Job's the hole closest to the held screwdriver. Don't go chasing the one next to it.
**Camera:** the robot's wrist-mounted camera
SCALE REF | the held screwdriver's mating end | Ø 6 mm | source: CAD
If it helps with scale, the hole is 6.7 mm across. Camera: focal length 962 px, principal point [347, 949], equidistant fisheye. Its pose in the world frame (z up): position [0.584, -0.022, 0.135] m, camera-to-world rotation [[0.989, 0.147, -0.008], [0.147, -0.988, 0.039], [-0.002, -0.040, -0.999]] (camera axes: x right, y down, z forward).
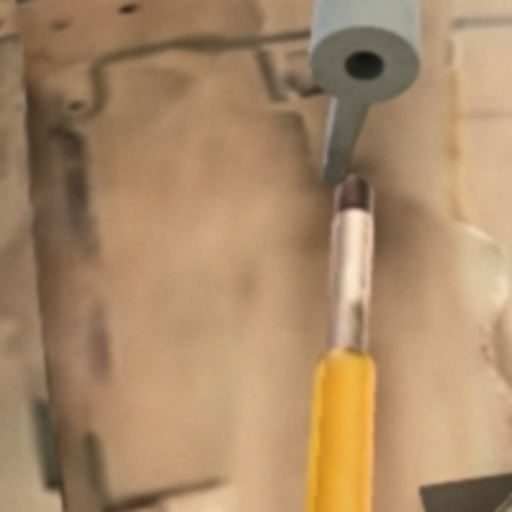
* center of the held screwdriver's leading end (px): [355, 178]
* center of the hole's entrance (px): [364, 66]
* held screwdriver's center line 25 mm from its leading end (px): [350, 264]
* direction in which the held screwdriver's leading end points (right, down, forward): [0.03, -0.98, 0.22]
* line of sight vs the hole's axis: 35.1°
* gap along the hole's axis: 24 mm
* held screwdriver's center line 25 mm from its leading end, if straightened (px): [350, 285]
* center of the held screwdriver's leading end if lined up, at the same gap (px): [360, 147]
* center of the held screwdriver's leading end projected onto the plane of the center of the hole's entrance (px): [359, 96]

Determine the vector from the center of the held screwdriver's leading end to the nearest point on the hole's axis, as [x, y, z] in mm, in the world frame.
[0.7, 0.1, 7.1]

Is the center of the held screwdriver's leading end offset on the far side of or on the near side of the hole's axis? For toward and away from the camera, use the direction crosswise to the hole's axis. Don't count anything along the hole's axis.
far side

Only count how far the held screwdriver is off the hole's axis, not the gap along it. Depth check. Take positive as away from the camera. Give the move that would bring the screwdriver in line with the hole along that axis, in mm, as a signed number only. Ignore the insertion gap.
-7

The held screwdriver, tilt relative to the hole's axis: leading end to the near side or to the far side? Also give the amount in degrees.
far side, 10.2°

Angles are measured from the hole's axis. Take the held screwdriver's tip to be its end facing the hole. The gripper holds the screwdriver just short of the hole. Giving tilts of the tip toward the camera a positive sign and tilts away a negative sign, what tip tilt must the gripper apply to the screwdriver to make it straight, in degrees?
+10.2°

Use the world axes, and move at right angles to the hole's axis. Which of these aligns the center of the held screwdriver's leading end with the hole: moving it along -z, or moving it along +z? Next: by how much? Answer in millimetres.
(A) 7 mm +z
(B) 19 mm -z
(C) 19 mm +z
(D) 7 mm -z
A

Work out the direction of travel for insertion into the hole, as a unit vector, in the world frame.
[-0.11, 0.99, 0.00]
